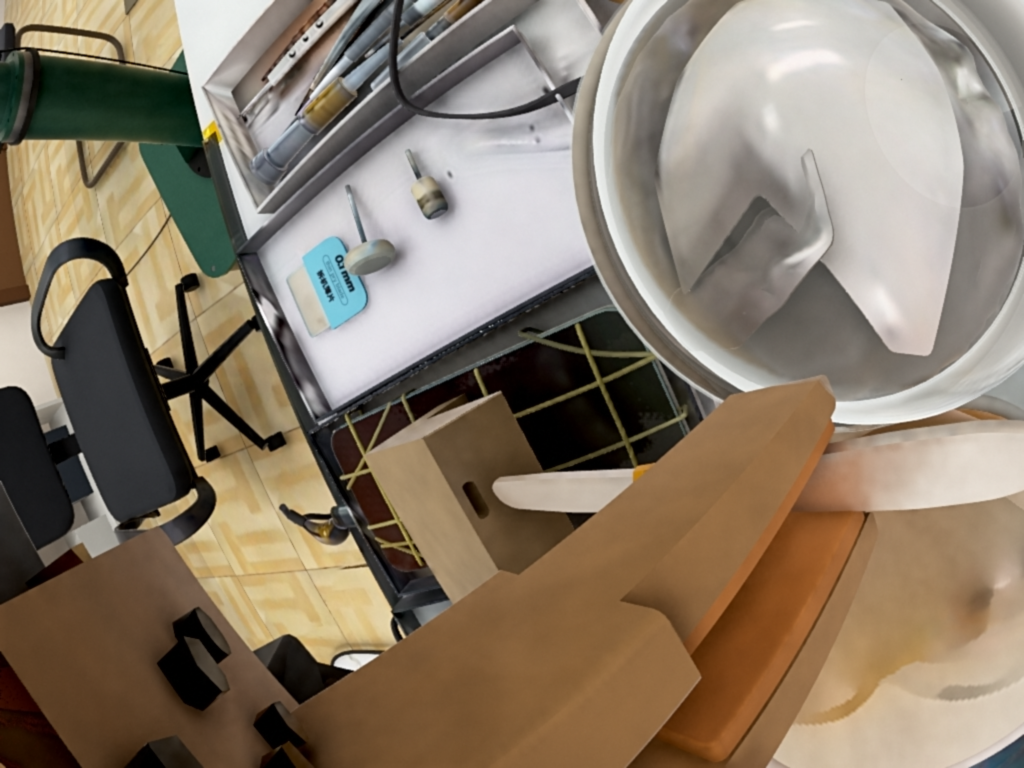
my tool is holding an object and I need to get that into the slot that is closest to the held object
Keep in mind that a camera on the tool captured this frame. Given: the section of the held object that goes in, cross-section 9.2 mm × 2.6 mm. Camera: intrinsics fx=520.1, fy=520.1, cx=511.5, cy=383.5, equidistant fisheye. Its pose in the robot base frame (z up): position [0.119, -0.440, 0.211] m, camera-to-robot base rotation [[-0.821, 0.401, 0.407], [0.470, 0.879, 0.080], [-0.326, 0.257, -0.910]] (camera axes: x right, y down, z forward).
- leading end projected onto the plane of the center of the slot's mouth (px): (487, 493)

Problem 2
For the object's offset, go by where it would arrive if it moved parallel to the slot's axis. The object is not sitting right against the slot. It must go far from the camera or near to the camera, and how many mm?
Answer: Near to the camera, by 3.3 mm.

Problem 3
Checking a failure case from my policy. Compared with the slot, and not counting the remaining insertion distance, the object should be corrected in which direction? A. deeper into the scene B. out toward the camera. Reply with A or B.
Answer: B
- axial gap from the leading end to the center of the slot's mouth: 5.7 mm
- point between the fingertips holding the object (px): (807, 468)
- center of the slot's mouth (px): (476, 499)

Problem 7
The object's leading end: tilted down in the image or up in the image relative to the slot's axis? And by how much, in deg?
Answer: 1° up
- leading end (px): (499, 492)

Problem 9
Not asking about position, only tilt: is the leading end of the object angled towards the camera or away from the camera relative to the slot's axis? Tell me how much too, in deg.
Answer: 3° away

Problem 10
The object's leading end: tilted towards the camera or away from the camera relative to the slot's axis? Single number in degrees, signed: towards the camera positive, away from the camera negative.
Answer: -3
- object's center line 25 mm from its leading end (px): (557, 491)
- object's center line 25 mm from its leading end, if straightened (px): (562, 489)
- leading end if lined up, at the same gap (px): (487, 499)

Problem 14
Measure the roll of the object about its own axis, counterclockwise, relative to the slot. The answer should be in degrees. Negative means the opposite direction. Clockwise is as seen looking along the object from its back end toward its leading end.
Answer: +9

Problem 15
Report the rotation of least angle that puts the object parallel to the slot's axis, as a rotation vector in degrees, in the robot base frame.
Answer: [0, -3, -1]

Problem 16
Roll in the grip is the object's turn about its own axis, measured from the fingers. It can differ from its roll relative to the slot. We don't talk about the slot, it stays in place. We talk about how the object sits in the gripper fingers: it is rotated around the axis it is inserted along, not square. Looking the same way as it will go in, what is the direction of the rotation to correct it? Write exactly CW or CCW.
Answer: CW
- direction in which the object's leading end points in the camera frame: [-0.47, 0.19, 0.86]

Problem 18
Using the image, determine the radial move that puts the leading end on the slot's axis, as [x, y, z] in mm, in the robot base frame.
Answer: [1.9, -0.3, 3.0]
